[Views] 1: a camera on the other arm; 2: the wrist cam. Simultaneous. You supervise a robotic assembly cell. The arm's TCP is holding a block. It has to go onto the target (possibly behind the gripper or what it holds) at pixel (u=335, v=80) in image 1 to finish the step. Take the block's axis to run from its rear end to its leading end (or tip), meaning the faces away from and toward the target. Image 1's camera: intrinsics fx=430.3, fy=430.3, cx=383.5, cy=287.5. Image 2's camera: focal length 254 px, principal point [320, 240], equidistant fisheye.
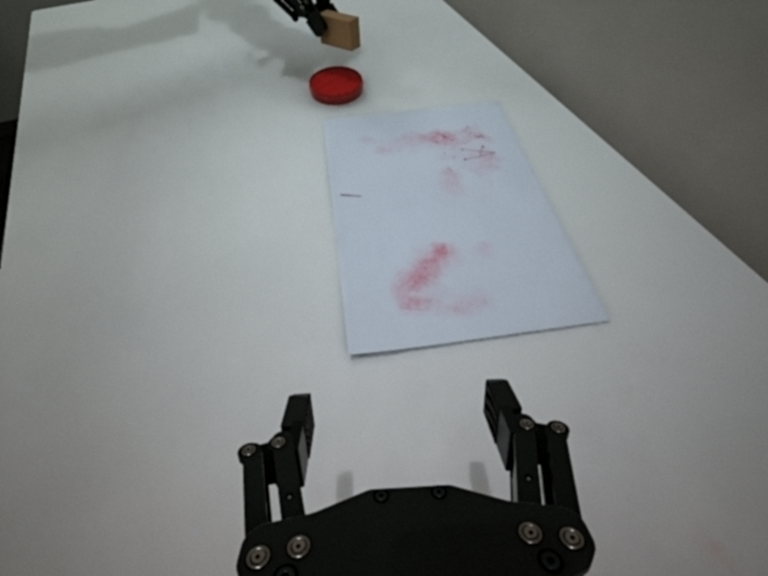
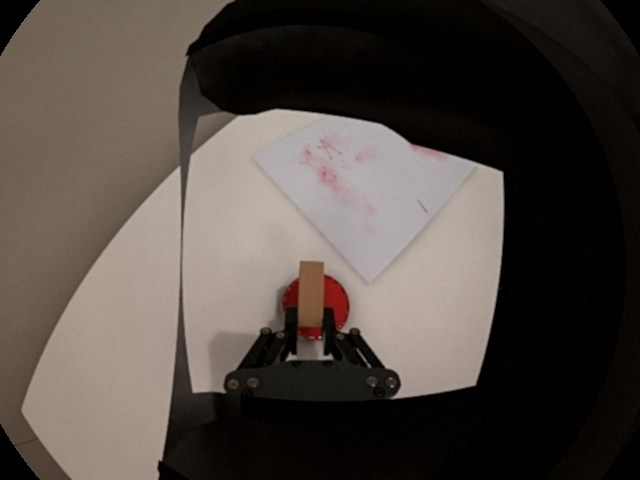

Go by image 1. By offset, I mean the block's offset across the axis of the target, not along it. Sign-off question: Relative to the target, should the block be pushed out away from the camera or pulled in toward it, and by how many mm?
In toward the camera, 7.5 mm

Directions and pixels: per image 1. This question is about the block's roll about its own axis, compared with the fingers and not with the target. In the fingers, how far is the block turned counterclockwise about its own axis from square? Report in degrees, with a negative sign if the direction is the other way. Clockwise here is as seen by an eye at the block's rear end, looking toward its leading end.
-0.9

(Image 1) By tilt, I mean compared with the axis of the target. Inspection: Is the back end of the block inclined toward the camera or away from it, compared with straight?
The back end is inclined 6.3° away from the camera.

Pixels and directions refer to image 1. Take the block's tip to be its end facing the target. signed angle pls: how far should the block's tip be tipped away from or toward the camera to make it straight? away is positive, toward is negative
+6.3°

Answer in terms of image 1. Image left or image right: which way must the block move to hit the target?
Image left
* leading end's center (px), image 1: [340, 44]
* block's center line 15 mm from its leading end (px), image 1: [339, 30]
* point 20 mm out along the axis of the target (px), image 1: [333, 63]
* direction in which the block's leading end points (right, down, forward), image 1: [0.02, 0.65, 0.76]
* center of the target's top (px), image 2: [317, 306]
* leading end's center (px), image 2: [309, 297]
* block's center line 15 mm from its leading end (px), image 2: [310, 295]
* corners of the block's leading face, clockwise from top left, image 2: [299, 268], [320, 269], [319, 325], [297, 325]
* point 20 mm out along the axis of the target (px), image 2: [321, 303]
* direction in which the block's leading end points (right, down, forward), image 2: [-0.09, 0.30, 0.95]
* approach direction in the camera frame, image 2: [-0.18, 0.35, 0.92]
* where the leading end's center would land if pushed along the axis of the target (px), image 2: [303, 302]
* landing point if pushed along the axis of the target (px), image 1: [344, 76]

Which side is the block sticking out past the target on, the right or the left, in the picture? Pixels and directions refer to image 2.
left

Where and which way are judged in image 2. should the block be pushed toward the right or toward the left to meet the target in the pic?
toward the right
